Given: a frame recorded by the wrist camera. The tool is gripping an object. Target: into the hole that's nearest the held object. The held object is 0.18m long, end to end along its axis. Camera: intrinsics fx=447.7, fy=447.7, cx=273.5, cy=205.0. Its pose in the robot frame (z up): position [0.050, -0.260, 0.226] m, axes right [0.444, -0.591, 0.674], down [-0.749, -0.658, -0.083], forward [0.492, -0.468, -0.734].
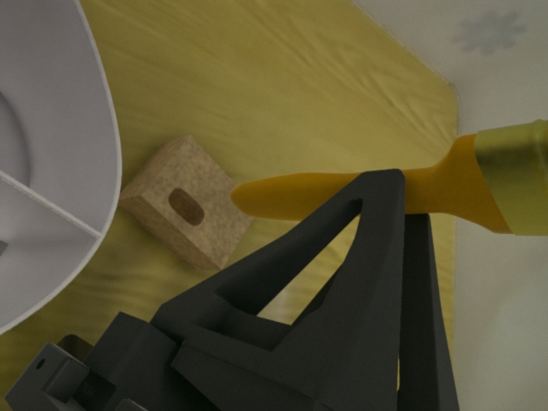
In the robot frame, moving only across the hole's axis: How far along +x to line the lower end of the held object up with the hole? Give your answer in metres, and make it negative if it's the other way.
-0.0042
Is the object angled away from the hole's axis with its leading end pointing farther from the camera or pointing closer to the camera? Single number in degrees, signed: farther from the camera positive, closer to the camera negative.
1
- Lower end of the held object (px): (236, 201)
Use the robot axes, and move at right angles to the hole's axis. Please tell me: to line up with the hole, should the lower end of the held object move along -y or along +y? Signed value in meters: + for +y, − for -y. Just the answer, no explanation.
0.0049
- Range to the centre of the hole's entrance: 23.0 cm
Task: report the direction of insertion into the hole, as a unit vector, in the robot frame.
[0.00, 0.00, -1.00]
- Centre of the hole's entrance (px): (187, 207)
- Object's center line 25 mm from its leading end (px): (273, 199)
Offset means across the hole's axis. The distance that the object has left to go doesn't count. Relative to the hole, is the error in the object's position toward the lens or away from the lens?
Away from the lens
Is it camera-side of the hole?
No.
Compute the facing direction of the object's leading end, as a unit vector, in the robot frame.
[0.04, 0.03, -1.00]
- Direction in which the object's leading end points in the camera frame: [-0.67, 0.03, 0.74]
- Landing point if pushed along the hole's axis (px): (197, 207)
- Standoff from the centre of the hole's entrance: 0.0327 m
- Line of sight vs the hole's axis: 32°
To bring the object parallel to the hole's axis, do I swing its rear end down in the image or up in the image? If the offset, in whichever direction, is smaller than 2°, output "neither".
Up
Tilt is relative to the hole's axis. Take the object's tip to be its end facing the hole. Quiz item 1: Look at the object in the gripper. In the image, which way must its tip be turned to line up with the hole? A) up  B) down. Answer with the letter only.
B
